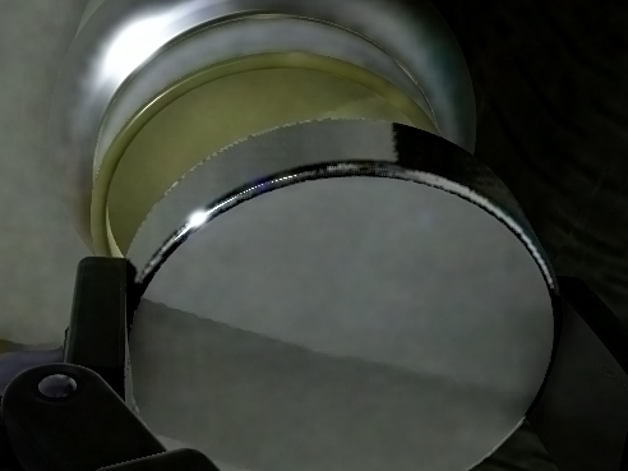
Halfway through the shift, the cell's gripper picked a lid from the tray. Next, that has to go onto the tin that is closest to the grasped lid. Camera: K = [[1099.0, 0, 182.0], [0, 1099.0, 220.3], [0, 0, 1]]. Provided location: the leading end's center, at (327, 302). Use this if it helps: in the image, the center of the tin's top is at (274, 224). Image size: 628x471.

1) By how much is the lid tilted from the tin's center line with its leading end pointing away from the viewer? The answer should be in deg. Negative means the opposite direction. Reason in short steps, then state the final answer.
If it were straight, the lid would be seen about 37° from end-on
It's seen about 37° from end-on
Its back end leans 37 - 37 = 0°
So: 0
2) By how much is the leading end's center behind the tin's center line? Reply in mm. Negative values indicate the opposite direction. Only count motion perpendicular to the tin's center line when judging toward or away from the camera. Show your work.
Leading end at (327, 302), tin at (274, 224)
Gap along the axis ≈ 18.1 mm
Pushed straight on, it lands at (313, 238)
Its miss has a component of 20.1 px away from the viewer
Scale that way ≈ 5.03 px/mm
Offset = 20.1 / 5.03 = 4.0 mm
So: 4.0
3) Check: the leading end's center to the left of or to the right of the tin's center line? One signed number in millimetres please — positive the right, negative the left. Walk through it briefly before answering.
Leading end at (327, 302), tin at (274, 224)
Gap along the axis ≈ 18.1 mm
Pushed straight on, it lands at (313, 238)
Its miss has a component of 36.2 px to the right
Scale that way ≈ 6.05 px/mm
Offset = 36.2 / 6.05 = 6.0 mm
So: 6.0
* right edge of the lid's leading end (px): (537, 265)
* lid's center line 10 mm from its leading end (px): (336, 344)
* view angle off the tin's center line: 33 degrees
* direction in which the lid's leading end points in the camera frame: [-0.02, -0.53, 0.85]
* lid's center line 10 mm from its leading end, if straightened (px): (335, 344)
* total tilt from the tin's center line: 0 degrees
